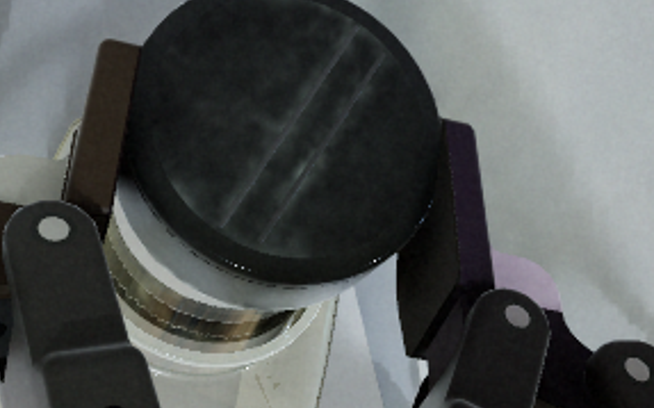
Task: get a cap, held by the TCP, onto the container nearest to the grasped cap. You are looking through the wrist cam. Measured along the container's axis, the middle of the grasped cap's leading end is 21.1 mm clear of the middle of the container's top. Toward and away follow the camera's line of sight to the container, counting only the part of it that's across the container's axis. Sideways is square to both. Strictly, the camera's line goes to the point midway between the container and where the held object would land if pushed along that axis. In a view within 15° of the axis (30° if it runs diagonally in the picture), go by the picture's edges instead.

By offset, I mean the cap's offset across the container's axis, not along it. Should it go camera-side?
No.

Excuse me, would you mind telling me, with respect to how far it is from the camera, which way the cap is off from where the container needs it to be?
Too near the camera

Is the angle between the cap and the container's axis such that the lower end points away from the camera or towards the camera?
away

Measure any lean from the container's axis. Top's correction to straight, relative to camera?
12.1° away from the camera.
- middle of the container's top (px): x=227, y=202
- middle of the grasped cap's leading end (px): x=264, y=163
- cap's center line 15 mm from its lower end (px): x=285, y=131
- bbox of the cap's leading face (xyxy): [110, 29, 405, 311]
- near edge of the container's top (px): x=173, y=298
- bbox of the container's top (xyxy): [103, 101, 342, 316]
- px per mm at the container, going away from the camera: 4.2
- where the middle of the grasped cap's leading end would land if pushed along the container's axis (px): x=231, y=219
